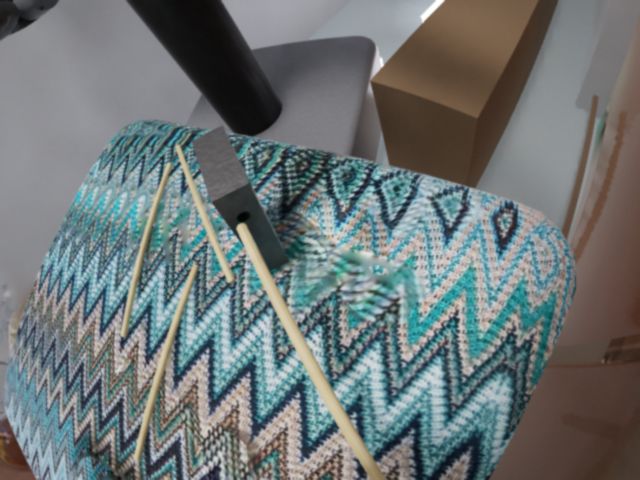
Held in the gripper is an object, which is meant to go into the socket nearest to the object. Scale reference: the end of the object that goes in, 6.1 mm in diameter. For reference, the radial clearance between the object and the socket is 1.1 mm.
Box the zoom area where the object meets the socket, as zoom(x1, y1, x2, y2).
zoom(170, 180, 270, 280)
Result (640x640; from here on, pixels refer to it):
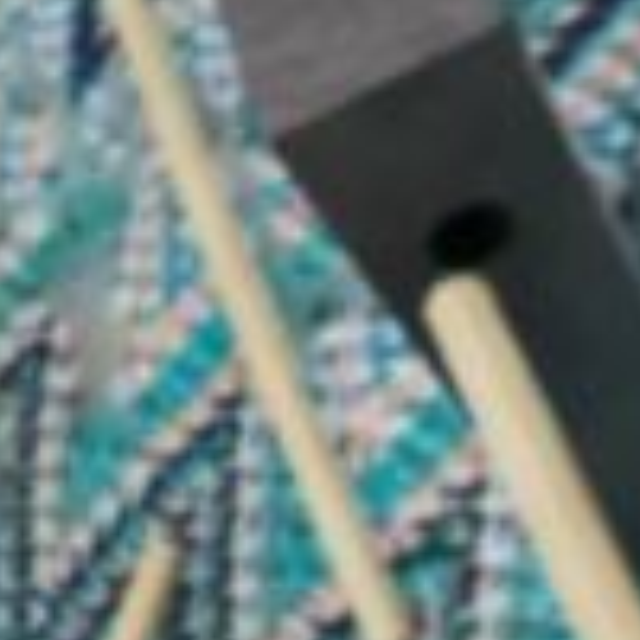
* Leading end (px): (451, 289)
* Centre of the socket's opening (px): (471, 236)
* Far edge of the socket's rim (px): (481, 263)
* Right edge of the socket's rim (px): (514, 218)
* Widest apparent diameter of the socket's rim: 94 px
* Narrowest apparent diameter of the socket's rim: 56 px
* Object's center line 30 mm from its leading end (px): (594, 587)
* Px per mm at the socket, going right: 11.1
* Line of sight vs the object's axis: 63°
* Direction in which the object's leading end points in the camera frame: [-0.47, -0.83, 0.30]
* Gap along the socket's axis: 0.61 cm
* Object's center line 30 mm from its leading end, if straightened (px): (569, 571)
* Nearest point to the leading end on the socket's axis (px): (492, 287)
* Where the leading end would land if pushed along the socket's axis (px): (430, 238)
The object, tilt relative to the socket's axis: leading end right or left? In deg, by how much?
Left, 2°
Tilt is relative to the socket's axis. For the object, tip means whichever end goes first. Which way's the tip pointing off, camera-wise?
Toward the camera.
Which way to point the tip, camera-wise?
Away from the camera.
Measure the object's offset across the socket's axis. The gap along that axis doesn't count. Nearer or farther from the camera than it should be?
nearer
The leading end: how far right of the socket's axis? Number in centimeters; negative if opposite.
-0.34
